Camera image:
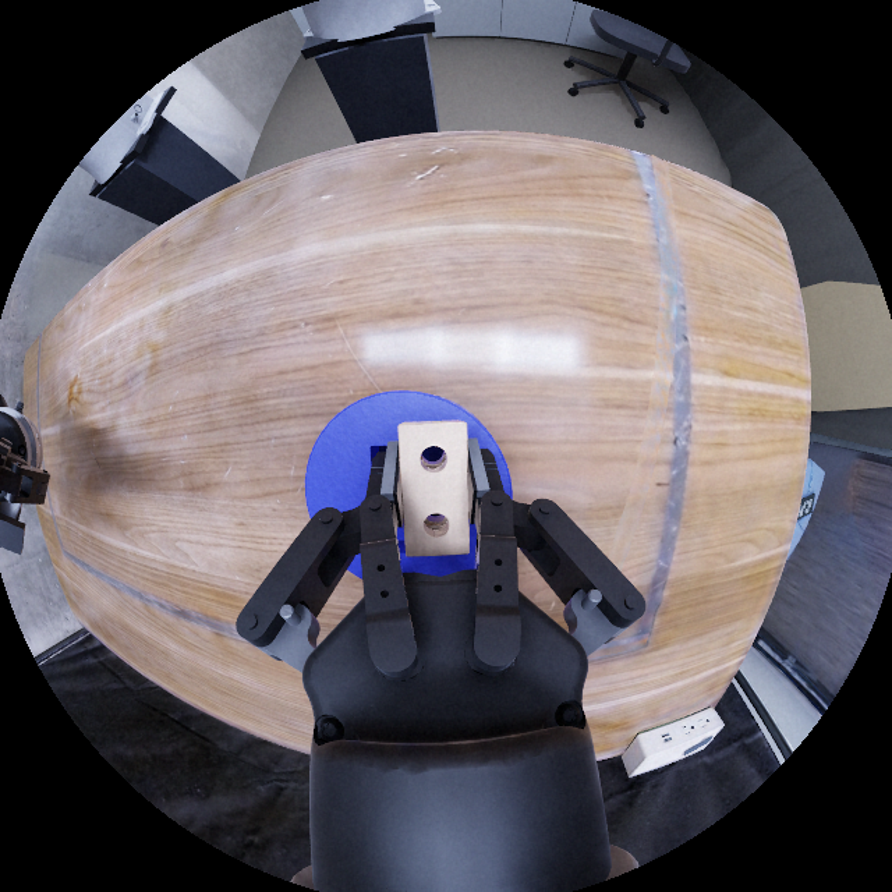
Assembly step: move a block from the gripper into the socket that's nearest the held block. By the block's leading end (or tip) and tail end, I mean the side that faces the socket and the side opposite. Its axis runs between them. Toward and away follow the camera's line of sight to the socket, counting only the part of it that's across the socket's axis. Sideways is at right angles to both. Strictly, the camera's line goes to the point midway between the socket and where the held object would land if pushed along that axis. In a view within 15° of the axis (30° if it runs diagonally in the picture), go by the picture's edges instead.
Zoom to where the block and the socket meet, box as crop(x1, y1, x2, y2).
crop(310, 360, 570, 620)
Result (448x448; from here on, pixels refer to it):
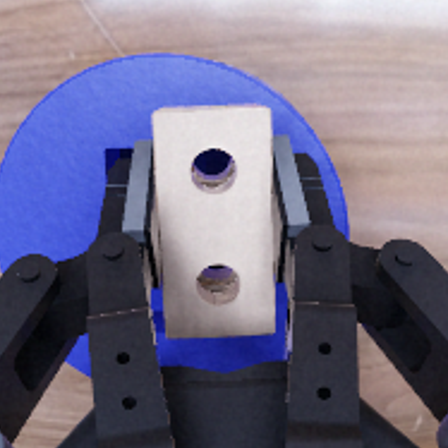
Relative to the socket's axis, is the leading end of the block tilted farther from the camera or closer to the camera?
Farther
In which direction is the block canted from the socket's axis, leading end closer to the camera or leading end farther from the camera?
Farther
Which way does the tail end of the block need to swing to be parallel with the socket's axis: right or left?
Left
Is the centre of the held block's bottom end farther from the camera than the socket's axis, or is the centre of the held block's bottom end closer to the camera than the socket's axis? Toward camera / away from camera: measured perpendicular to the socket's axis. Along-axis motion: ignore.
Closer
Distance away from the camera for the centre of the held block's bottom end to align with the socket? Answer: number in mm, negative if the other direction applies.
+21
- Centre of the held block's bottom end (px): [213, 205]
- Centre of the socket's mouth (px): [159, 244]
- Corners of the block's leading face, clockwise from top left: [160, 107], [258, 104], [263, 295], [171, 299]
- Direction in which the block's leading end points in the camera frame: [-0.06, -0.11, 0.99]
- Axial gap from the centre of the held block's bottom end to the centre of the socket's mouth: 4 mm
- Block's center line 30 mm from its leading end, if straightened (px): [201, 233]
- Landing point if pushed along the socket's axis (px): [214, 202]
